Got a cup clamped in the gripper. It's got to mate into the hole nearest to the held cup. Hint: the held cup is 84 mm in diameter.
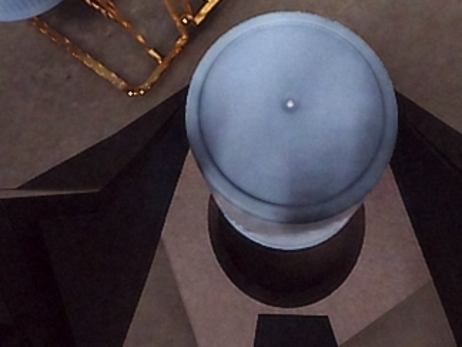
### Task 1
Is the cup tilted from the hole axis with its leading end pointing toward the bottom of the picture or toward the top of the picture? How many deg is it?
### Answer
0.7 deg up
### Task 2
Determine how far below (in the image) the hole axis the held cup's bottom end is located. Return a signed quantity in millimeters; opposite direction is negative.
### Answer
-25.2
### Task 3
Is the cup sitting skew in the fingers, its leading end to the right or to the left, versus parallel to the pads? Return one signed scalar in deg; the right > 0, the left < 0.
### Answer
0.4
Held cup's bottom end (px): [286, 156]
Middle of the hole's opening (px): [285, 209]
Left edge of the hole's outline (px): [207, 209]
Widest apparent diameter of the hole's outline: 178 px
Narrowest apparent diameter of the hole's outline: 157 px
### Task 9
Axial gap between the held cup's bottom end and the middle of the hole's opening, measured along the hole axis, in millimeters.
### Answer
Hard to tell from nearly end-on: roughly 0 to 22 mm. A look from the side would help.
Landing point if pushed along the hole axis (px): [286, 160]
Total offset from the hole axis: 25.2 mm
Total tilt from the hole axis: 0.8 deg
